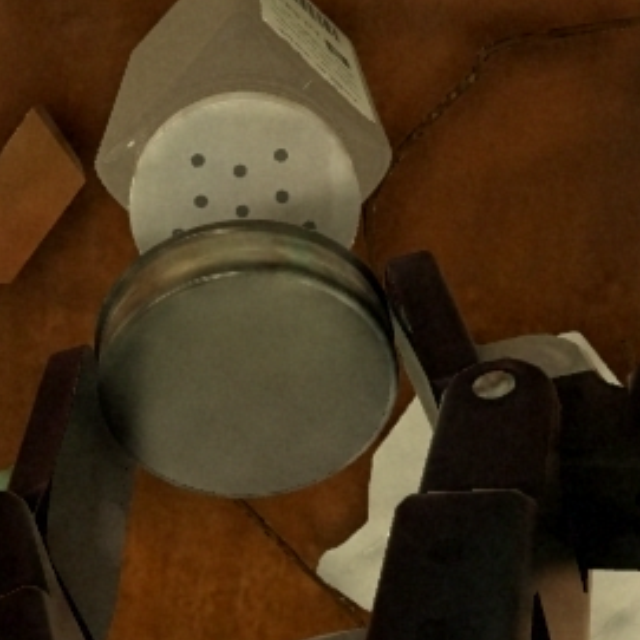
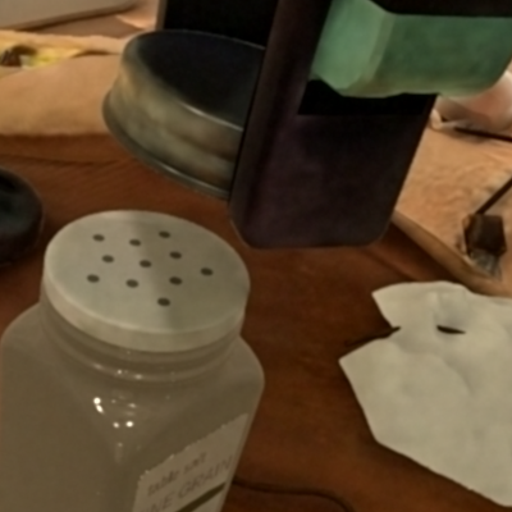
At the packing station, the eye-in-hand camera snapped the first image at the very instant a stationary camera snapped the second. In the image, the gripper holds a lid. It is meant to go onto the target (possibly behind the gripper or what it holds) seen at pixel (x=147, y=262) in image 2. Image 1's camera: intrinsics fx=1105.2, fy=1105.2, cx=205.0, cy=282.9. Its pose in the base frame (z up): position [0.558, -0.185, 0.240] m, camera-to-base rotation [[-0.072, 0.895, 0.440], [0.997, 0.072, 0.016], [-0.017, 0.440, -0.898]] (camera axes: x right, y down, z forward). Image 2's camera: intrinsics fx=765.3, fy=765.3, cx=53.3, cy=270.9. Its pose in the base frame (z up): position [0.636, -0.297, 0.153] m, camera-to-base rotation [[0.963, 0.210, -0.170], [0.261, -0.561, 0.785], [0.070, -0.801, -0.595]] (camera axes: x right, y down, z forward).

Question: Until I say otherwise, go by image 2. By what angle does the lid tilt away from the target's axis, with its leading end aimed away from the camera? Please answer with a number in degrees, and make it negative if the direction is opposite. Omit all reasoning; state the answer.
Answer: -3
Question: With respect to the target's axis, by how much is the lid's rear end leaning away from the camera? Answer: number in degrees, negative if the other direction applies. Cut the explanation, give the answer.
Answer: 3
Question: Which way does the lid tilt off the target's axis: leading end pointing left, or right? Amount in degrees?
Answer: left, 9 degrees
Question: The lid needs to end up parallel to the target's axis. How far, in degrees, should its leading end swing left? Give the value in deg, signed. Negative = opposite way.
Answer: -9
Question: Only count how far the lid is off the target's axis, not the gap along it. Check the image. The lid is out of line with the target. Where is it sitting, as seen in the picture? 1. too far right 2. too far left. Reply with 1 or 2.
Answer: 1
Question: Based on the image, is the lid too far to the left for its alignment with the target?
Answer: No
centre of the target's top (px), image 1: (244, 213)
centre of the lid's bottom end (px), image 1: (244, 344)
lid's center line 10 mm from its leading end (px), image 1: (248, 388)
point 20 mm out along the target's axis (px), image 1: (246, 264)
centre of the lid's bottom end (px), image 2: (228, 143)
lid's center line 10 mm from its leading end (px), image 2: (251, 88)
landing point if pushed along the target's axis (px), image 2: (199, 272)
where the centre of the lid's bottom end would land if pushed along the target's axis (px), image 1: (242, 267)
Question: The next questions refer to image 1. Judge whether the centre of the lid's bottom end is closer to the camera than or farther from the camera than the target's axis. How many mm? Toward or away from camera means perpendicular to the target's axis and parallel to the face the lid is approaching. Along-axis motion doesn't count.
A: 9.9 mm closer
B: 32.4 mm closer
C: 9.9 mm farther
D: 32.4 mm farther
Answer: C
